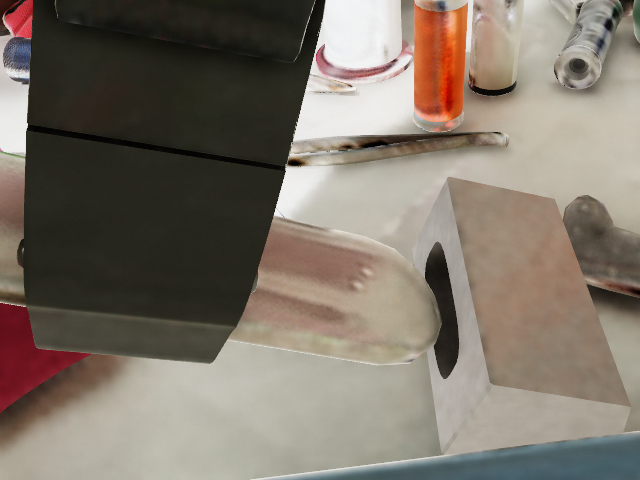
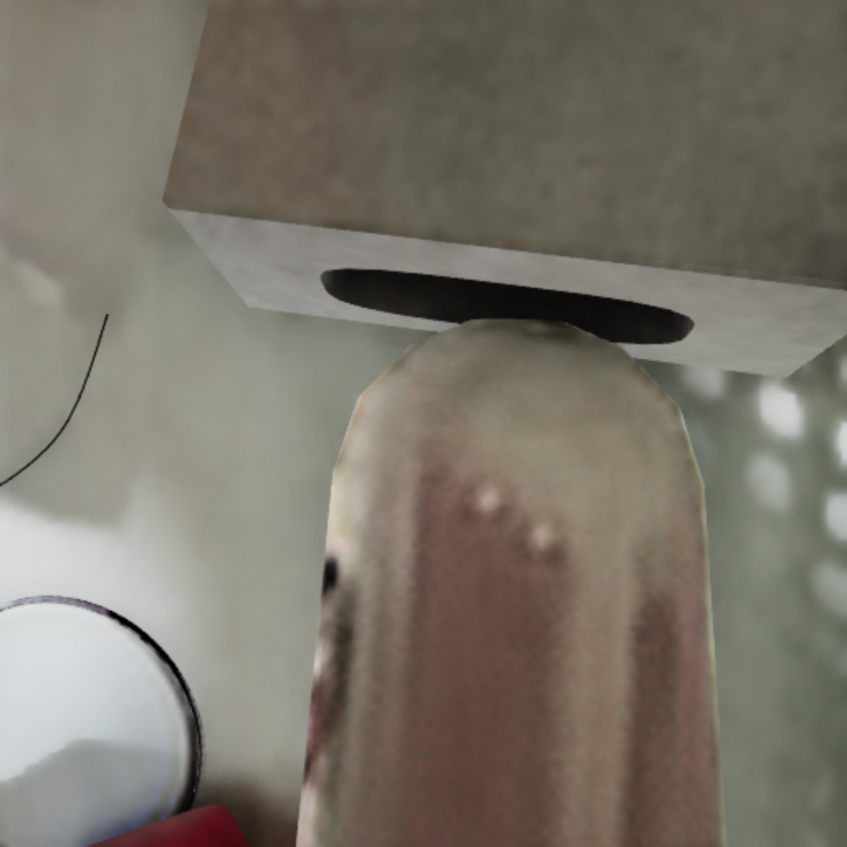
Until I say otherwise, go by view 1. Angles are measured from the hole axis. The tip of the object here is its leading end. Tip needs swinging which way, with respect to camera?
Toward the camera.

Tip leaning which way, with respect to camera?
Away from the camera.

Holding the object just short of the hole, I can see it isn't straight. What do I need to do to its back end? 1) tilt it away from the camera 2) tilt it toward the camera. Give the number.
1

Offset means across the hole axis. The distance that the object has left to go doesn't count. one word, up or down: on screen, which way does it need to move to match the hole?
up

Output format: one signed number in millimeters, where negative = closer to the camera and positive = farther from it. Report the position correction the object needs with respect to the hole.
1
